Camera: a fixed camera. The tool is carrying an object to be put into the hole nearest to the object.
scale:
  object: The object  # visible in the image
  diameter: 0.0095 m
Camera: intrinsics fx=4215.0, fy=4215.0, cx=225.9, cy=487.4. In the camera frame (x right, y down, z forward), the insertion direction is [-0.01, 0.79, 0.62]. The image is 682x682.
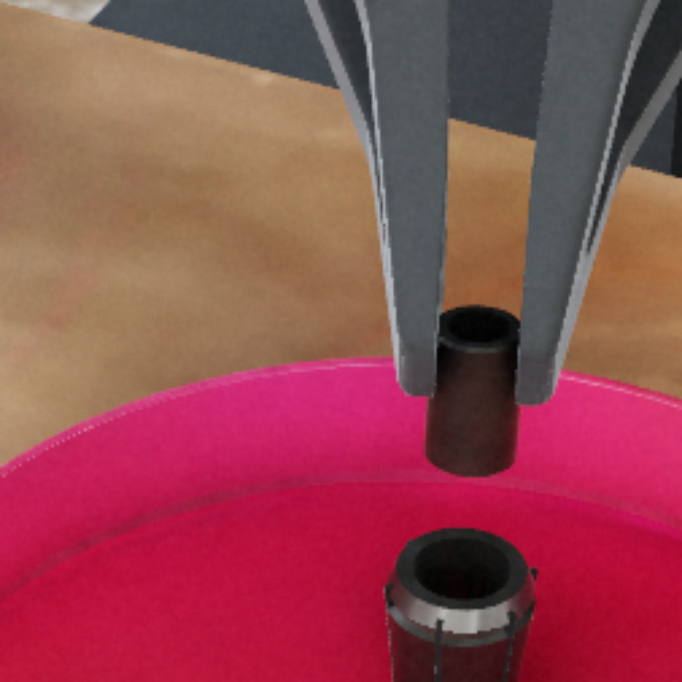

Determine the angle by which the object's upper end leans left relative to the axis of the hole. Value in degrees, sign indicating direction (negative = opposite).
-1
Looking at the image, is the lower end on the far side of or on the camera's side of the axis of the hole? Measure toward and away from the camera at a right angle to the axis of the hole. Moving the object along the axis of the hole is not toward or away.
Far side
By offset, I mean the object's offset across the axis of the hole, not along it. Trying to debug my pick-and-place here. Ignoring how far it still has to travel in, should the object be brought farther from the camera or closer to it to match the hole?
Closer
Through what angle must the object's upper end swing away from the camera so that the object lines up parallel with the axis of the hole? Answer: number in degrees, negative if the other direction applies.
-7
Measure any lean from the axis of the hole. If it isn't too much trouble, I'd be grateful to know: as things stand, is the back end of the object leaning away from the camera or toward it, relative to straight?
Away
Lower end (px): (470, 455)
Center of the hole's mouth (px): (461, 568)
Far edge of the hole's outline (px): (463, 537)
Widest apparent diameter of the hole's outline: 99 px
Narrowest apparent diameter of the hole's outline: 62 px
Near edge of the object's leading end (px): (468, 479)
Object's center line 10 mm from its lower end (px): (476, 370)
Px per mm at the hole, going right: 9.7
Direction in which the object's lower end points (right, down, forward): [-0.03, 0.85, 0.52]
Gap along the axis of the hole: 13.5 mm
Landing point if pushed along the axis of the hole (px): (464, 558)
